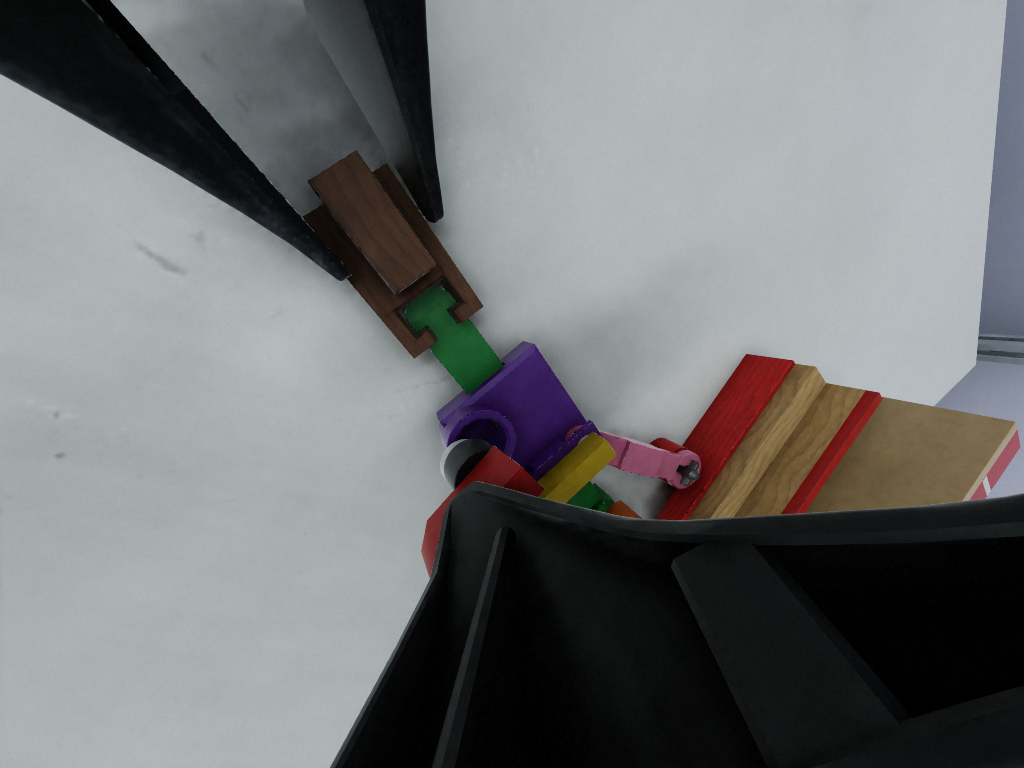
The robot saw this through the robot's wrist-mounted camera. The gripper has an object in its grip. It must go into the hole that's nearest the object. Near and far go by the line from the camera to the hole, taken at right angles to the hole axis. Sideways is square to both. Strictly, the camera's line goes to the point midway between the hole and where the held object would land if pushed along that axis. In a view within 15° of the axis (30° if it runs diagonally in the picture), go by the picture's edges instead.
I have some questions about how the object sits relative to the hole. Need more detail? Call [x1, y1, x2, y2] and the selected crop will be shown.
[350, 360, 550, 560]
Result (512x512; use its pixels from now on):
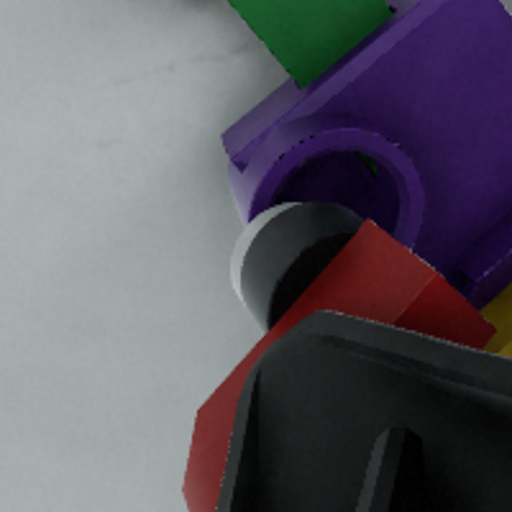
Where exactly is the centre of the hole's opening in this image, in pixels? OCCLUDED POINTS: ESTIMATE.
[340, 216]
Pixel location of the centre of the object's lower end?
[285, 256]
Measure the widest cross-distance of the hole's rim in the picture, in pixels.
144
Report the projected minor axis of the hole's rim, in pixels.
125
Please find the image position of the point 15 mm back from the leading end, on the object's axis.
[313, 287]
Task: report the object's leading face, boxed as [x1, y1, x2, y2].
[229, 200, 339, 310]
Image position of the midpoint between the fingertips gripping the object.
[398, 330]
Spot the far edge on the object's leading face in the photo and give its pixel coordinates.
[310, 299]
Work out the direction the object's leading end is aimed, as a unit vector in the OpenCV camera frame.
[-0.44, -0.13, 0.89]
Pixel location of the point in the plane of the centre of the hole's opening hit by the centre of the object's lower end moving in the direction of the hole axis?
[282, 247]
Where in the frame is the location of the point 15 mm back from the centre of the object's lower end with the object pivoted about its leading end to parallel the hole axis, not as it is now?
[304, 297]
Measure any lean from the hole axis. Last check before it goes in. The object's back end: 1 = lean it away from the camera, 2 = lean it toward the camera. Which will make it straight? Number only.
1
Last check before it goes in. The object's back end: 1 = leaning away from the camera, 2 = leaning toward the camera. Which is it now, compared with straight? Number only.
2
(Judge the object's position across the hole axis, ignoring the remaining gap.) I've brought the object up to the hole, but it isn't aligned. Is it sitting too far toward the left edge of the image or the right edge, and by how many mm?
The left edge, 12 mm
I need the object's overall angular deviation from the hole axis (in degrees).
8.1
